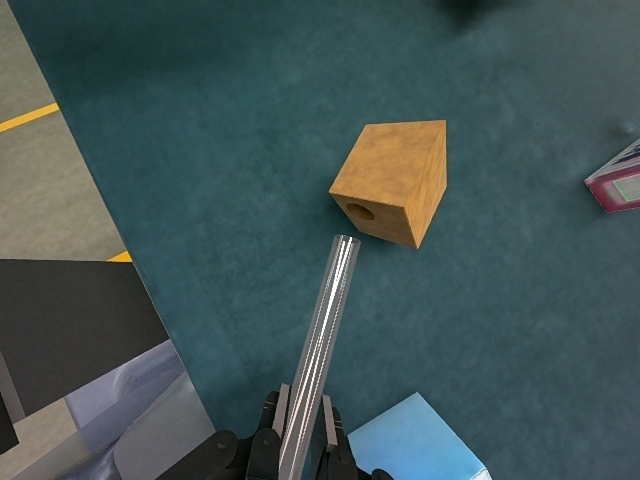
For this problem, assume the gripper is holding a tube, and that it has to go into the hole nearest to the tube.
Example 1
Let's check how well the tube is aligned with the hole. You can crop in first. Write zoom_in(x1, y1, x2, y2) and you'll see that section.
zoom_in(250, 180, 450, 380)
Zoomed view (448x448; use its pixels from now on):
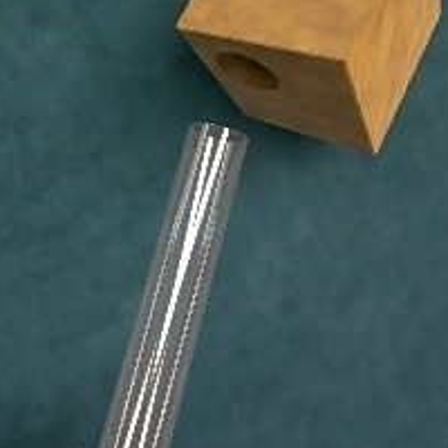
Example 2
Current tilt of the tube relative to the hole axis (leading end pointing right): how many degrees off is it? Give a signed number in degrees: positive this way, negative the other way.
-12
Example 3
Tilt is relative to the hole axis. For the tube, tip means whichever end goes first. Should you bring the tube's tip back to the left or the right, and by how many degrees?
The right, 12°
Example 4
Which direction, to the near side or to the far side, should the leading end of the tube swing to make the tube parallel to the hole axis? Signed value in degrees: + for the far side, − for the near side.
-1
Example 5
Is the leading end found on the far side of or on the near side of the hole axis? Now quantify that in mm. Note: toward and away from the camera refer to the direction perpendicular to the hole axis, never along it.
far side, 2.5 mm
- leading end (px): (218, 132)
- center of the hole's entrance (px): (247, 72)
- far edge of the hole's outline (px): (241, 82)
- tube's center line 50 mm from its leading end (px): (177, 285)
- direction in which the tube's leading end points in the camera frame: [0.28, -0.94, 0.18]
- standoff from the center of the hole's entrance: 21.9 mm
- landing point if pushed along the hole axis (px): (248, 75)
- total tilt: 12°
